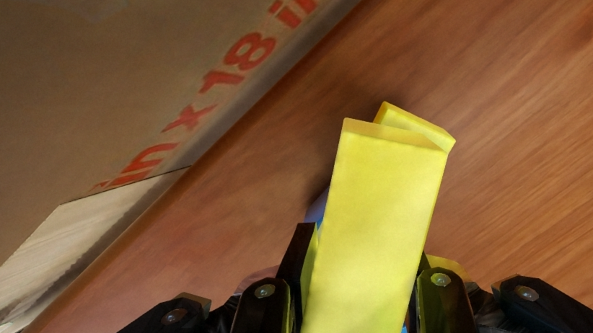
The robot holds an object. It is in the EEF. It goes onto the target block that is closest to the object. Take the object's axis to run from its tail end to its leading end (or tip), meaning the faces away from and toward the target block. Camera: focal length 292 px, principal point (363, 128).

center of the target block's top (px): (369, 221)
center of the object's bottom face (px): (365, 204)
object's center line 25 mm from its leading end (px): (369, 241)
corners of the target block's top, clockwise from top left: (388, 107), (458, 140), (355, 312), (293, 291)
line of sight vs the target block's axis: 35°
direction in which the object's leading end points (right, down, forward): [-0.04, -0.16, 0.99]
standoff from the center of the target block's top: 8.2 mm
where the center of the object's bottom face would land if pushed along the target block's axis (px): (364, 193)
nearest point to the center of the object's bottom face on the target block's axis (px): (371, 234)
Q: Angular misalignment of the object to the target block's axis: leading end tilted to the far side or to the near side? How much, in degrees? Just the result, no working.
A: far side, 8°
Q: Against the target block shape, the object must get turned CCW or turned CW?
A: CW
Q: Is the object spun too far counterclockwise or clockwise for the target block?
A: Counterclockwise
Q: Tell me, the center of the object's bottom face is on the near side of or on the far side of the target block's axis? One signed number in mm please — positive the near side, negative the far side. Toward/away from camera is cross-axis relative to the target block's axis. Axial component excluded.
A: 13.1
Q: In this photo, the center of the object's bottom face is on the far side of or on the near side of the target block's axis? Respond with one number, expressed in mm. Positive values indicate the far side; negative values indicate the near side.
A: -13.1
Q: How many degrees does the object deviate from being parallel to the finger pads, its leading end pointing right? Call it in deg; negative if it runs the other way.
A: 0
